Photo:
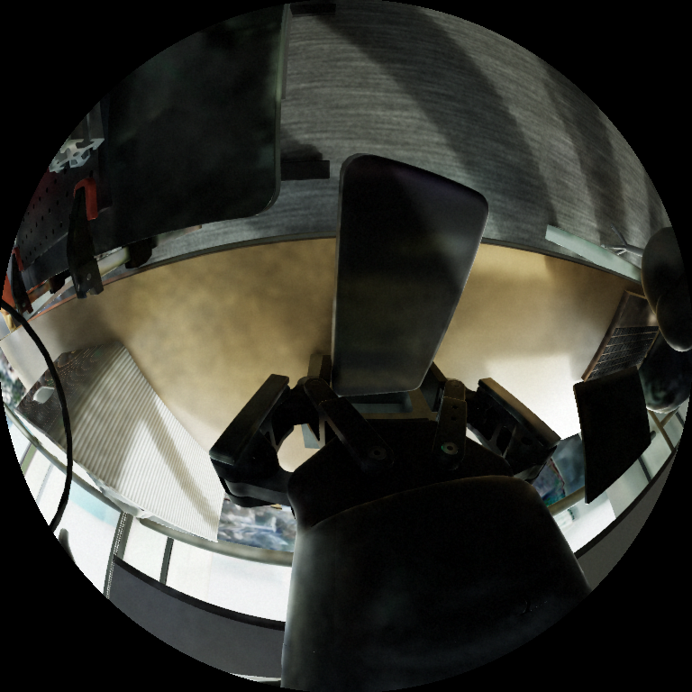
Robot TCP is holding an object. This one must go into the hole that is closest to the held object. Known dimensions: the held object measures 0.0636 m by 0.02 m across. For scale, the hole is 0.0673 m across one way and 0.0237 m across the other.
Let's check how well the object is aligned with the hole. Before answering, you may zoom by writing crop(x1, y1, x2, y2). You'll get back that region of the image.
crop(180, 130, 530, 480)
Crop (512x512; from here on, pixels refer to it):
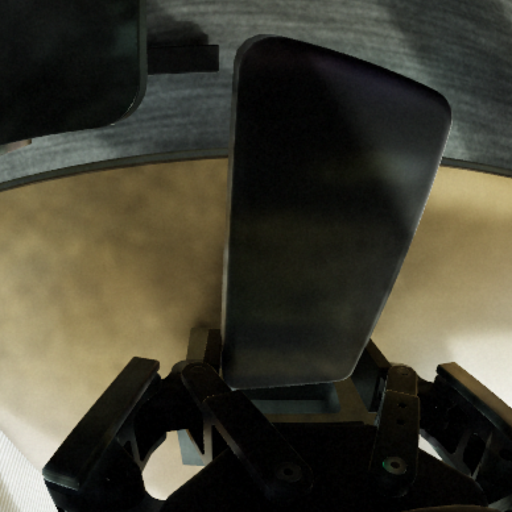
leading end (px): (284, 370)
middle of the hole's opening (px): (278, 396)
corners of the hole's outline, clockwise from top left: (216, 378), (333, 380), (342, 412), (214, 412)
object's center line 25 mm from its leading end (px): (292, 340)
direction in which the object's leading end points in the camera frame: [-0.04, 0.67, 0.75]
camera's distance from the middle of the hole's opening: 19.0 cm
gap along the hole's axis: 20.6 mm
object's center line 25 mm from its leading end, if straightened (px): (292, 332)
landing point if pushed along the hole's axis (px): (279, 397)

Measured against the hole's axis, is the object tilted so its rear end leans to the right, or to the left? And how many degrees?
2° right

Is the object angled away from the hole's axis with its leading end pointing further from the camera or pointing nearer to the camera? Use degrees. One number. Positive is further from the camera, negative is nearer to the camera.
11

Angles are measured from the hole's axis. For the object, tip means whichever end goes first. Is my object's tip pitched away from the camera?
Yes.

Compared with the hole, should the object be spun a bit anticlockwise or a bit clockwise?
clockwise

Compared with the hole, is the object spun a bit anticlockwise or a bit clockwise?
anticlockwise
